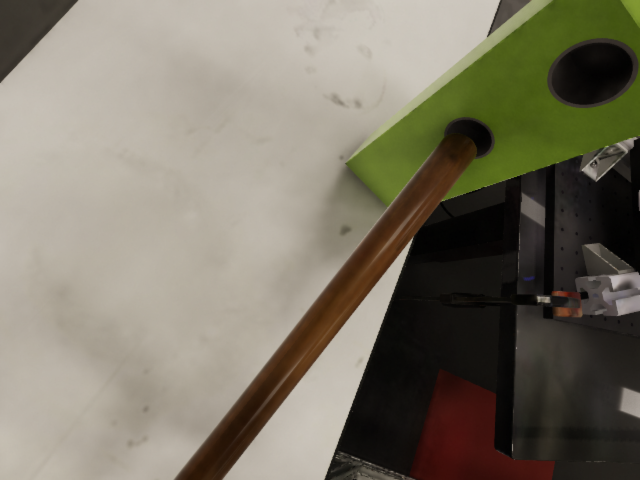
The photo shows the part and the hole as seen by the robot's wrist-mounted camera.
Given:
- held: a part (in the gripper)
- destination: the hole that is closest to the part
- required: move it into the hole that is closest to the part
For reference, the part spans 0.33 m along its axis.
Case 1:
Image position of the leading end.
(461, 145)
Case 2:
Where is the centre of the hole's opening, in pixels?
(468, 139)
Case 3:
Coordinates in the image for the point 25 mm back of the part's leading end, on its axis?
(430, 184)
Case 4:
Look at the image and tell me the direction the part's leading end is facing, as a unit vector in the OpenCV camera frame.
[0.63, -0.73, 0.27]
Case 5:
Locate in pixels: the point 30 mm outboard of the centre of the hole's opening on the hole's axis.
(435, 184)
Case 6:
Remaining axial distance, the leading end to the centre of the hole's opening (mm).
5.1 mm
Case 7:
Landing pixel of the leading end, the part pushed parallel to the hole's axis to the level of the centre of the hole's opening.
(466, 138)
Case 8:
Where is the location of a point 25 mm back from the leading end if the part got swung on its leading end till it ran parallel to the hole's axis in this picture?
(433, 183)
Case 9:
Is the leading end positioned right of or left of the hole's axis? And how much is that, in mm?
0.9 mm left
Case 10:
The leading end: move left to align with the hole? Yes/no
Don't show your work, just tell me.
no
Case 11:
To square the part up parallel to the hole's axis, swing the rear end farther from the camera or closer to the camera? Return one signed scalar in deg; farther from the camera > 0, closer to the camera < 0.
-3.3
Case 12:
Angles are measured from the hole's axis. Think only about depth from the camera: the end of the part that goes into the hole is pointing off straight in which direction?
Toward the camera
